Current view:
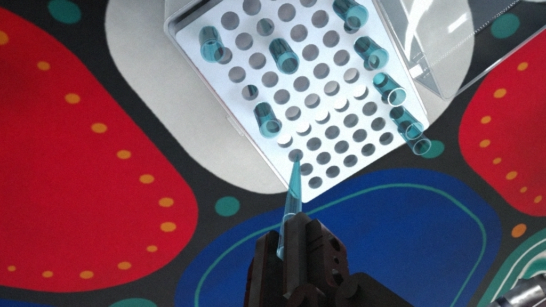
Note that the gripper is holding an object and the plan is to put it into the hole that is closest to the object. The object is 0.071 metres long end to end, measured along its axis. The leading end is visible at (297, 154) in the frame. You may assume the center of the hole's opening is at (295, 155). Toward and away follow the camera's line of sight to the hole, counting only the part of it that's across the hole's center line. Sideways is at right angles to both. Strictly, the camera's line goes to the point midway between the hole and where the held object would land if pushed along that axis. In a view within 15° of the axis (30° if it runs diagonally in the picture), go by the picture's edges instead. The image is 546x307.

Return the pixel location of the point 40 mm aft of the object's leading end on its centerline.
(293, 203)
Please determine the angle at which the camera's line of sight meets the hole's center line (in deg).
35°
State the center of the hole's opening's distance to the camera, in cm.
23.4 cm
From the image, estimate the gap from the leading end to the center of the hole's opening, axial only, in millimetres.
1 mm
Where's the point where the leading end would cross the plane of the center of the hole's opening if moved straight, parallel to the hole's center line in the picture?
(297, 152)
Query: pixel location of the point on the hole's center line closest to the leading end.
(296, 157)
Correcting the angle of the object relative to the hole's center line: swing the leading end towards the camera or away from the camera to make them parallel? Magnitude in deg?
towards, 8°
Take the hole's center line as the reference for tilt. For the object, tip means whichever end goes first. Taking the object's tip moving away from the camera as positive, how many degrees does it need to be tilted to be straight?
-8°
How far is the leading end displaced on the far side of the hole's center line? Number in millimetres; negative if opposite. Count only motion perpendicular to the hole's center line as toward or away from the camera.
-1
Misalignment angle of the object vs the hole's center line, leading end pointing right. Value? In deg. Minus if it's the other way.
15
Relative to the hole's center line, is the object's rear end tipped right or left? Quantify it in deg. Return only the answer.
left, 15°
